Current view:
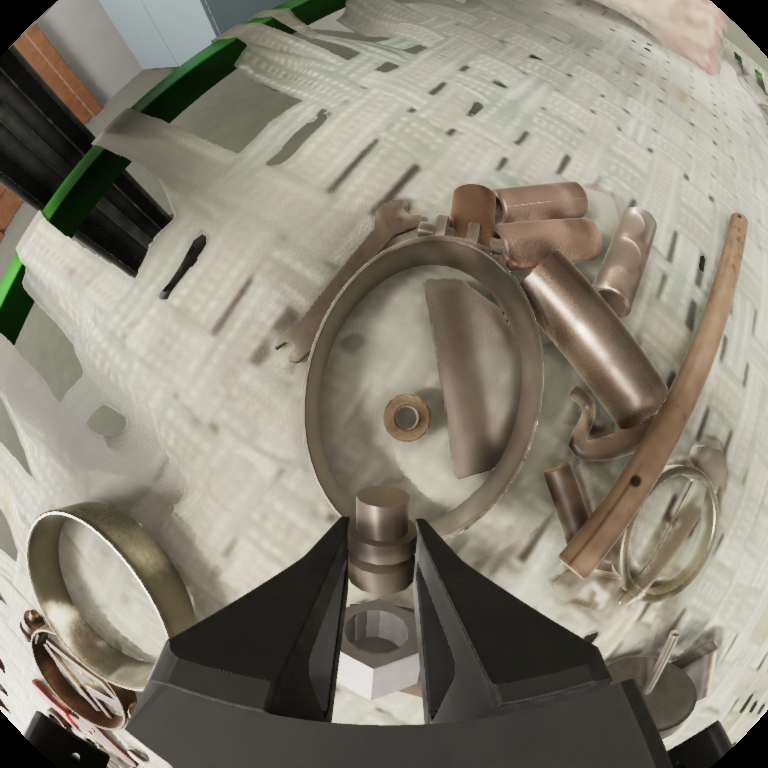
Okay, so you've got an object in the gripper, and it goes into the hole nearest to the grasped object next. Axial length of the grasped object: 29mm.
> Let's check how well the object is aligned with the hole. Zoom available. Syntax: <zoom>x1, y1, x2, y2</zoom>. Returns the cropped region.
<zoom>160, 440, 470, 750</zoom>
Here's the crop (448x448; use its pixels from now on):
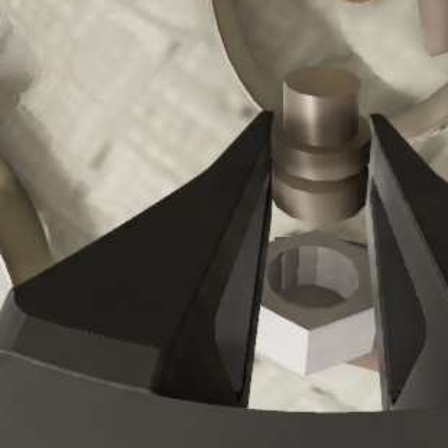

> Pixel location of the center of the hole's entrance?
[313, 275]

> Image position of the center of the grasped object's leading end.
[319, 194]

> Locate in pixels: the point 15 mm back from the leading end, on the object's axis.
[321, 139]

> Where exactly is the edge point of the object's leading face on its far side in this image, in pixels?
[321, 168]

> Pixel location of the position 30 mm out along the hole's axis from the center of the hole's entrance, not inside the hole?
[319, 192]

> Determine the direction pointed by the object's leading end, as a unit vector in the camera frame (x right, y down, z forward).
[-0.04, 0.99, 0.10]

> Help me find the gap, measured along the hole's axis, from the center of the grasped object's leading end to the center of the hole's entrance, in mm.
32.7

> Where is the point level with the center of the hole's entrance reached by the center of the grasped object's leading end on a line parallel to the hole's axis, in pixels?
[311, 286]

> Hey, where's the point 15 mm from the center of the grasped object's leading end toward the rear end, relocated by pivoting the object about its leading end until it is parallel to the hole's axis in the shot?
[323, 140]

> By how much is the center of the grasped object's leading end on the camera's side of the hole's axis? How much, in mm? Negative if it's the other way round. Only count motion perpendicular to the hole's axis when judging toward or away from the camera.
4.2

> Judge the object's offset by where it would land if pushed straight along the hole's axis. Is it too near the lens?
Yes
